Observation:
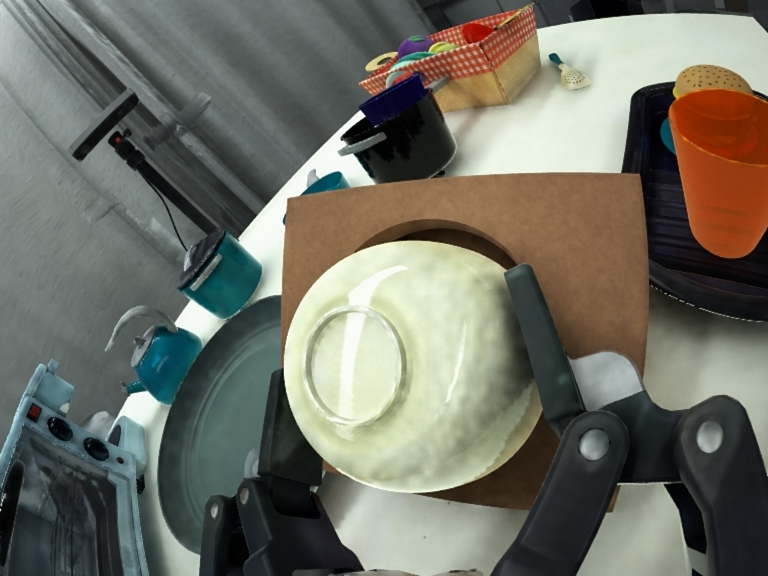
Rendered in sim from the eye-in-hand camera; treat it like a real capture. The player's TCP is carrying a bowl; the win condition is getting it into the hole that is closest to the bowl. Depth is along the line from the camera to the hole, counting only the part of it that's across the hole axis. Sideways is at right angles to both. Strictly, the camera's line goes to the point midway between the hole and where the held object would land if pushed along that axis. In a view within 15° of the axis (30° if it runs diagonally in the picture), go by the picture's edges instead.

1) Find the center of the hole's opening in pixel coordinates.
(423, 330)
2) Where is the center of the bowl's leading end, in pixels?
(419, 365)
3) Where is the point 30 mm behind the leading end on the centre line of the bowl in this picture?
(365, 365)
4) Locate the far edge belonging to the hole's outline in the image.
(333, 369)
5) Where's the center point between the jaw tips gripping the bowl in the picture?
(392, 318)
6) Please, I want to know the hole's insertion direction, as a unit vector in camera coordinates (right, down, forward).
[0.40, 0.04, 0.91]
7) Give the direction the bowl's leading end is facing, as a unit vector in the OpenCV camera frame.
[0.52, 0.20, 0.83]
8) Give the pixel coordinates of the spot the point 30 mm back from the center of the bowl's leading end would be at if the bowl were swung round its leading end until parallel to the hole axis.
(380, 387)
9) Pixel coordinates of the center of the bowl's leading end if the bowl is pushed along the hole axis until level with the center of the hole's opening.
(431, 358)
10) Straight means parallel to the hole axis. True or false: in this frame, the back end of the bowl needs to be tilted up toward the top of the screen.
False
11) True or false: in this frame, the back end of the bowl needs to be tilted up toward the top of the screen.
False
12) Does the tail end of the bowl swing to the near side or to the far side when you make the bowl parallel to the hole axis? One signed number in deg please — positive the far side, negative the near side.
-3
